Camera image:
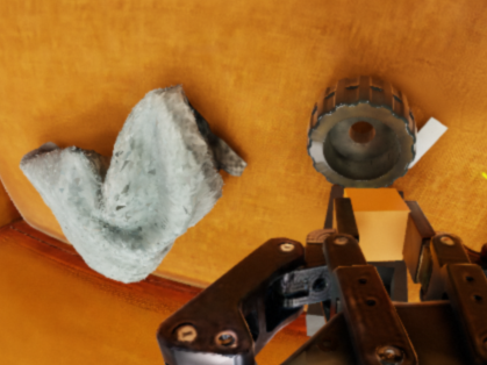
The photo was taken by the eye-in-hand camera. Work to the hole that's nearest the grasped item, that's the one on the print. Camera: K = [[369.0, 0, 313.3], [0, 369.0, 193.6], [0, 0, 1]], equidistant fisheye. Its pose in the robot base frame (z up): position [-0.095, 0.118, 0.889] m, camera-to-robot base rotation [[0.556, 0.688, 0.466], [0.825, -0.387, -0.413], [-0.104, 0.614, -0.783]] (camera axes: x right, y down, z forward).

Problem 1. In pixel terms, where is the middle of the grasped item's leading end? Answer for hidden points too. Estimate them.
[370, 247]
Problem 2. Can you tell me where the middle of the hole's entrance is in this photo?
[366, 286]
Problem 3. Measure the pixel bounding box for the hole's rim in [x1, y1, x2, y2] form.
[334, 262, 394, 312]
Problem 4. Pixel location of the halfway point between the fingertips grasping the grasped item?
[373, 220]
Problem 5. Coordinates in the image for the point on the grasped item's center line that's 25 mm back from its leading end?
[375, 199]
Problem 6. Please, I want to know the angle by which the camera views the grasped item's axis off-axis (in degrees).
59 degrees
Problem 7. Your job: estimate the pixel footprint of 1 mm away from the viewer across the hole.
1.5
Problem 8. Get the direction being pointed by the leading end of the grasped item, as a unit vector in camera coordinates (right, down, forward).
[-0.03, 0.92, 0.39]
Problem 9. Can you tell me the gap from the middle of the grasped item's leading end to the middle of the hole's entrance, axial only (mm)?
23.1 mm
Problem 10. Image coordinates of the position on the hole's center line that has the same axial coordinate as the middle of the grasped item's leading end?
[370, 256]
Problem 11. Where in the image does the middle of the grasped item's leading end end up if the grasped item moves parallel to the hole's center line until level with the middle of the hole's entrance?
[366, 277]
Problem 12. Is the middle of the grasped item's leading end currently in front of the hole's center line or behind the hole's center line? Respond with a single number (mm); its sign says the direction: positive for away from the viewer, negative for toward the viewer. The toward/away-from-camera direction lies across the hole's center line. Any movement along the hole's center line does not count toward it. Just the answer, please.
6.0
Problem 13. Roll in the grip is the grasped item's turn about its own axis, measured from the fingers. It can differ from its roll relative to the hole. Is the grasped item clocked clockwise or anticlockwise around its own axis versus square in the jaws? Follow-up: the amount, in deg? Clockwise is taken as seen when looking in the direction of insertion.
Anticlockwise, 4 degrees
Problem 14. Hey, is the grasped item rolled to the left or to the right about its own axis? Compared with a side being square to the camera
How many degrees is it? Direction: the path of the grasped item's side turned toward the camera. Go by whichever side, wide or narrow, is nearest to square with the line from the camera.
Right, 15 degrees
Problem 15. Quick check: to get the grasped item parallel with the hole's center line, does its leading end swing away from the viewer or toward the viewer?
Away
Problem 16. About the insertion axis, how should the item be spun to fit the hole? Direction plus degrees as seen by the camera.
CW 13°
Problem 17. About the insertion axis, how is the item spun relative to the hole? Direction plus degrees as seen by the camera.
CCW 13°
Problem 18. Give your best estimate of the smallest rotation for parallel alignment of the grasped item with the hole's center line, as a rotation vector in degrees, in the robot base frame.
[8, 13, 1]
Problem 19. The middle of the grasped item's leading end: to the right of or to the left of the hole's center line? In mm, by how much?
Left, 0.7 mm
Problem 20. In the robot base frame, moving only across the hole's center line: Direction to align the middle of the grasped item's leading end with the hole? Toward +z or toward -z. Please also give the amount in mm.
+z, 6.0 mm
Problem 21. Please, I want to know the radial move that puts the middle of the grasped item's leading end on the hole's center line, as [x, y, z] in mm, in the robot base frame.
[0.0, 0.0, 6.0]
